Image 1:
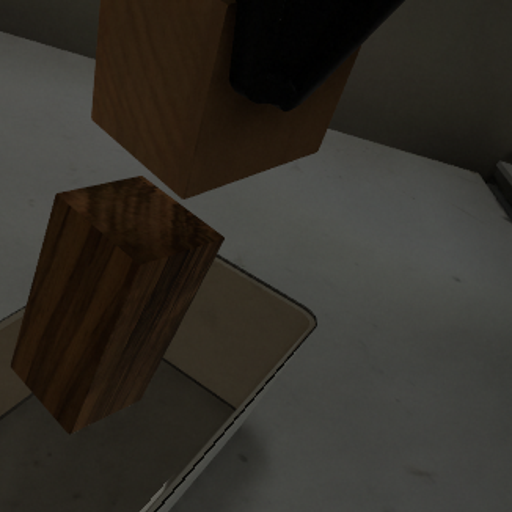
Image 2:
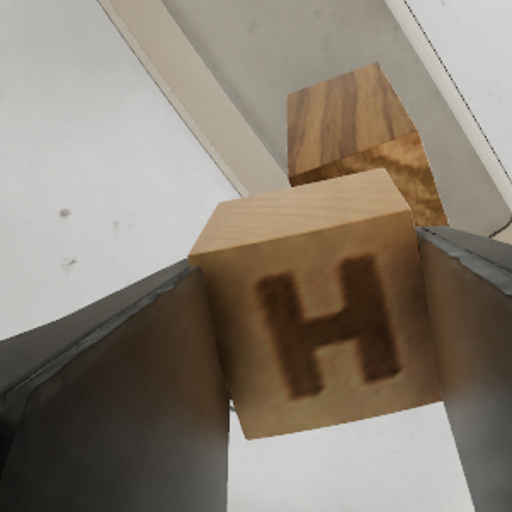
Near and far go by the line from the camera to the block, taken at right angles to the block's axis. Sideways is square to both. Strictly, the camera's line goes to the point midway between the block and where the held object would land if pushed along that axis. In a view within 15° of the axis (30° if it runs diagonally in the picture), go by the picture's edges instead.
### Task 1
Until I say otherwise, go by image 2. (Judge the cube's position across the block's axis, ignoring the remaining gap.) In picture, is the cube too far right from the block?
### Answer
No

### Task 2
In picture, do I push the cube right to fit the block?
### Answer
Yes

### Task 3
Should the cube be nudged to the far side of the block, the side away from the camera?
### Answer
Yes

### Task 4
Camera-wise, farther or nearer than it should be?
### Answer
Nearer

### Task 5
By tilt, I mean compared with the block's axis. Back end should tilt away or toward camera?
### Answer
away

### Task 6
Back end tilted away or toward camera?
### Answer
toward

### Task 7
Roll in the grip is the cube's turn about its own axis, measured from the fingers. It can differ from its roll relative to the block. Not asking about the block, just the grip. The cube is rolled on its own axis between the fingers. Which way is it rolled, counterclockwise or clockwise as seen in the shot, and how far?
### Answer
Counterclockwise, 5.7°

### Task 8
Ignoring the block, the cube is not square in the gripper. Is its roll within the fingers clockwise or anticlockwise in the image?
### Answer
Anticlockwise

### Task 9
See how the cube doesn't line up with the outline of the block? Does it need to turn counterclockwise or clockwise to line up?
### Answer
counterclockwise

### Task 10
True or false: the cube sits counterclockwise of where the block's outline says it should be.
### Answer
False.

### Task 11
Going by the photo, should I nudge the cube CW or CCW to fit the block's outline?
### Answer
Nudge it 8.4° CCW.
